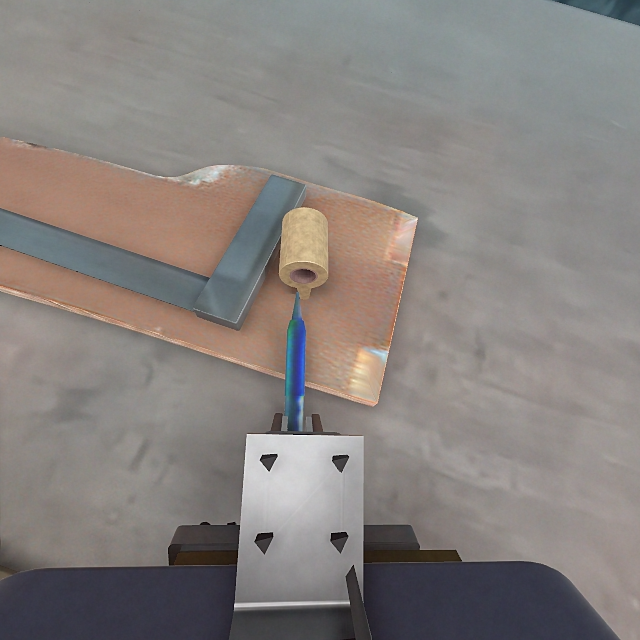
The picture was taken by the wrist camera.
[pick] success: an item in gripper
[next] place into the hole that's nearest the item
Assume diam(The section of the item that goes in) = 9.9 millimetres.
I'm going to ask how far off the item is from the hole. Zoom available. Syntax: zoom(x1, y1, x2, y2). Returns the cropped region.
zoom(240, 250, 350, 360)
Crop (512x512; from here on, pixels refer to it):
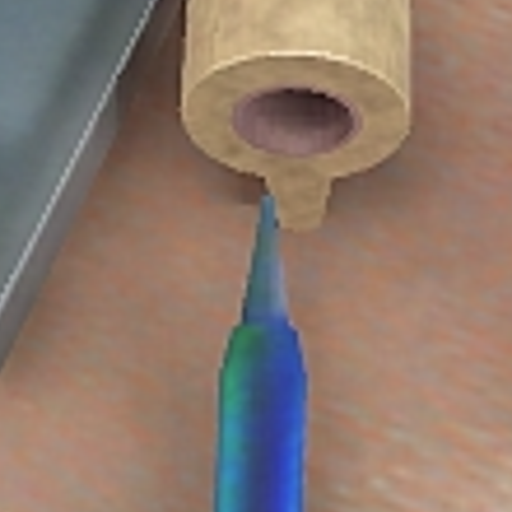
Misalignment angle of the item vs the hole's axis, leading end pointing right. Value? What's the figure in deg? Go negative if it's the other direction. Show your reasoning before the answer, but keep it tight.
Leading end at [268, 196]
30 mm back along its center line: [261, 418]
If it were straight, that would be at [260, 404]
The difference has a component of 1.4 px right
At about 7.89 px/mm, that's 1.4 / 7.89 = 0.2 mm
Its back end leans asin(0.2 / 30) = 0° that way
So: 0
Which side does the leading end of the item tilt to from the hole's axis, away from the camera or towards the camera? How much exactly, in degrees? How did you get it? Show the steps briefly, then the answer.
If it were straight, the item would be seen about 60° from end-on
It's seen about 72° from end-on
Its back end leans 72 - 60 = 12° away from the camera, so its leading end points towards the camera
So: towards, 12°
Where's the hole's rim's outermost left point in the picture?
[238, 119]
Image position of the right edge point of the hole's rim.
[353, 124]
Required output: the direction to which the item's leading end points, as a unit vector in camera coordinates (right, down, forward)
[0.01, -0.97, 0.23]
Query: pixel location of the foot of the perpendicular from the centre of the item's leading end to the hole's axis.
[294, 185]
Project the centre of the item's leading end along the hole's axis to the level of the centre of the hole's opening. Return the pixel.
[270, 133]
